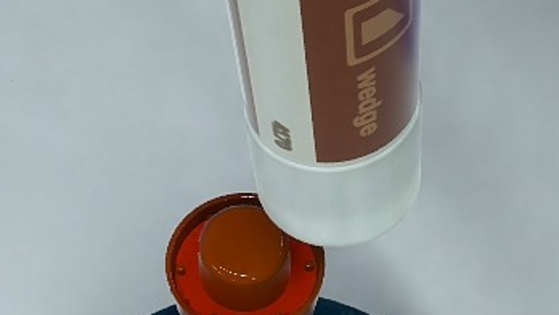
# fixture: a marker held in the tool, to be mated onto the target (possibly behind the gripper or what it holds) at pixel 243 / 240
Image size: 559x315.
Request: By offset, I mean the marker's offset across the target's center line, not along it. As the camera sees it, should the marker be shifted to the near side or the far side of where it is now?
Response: the near side

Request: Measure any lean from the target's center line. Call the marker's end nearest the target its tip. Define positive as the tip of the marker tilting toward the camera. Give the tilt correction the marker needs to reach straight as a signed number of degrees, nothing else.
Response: -2

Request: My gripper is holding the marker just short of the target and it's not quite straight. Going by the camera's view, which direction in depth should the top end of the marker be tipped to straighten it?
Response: Toward the camera
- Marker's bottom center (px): (337, 179)
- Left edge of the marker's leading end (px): (256, 181)
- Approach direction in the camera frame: [0.18, 0.45, 0.87]
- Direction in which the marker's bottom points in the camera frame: [0.25, 0.49, 0.84]
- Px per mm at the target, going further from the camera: 7.7
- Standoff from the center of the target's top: 3.4 mm
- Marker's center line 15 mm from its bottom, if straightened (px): (343, 108)
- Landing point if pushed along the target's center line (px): (336, 193)
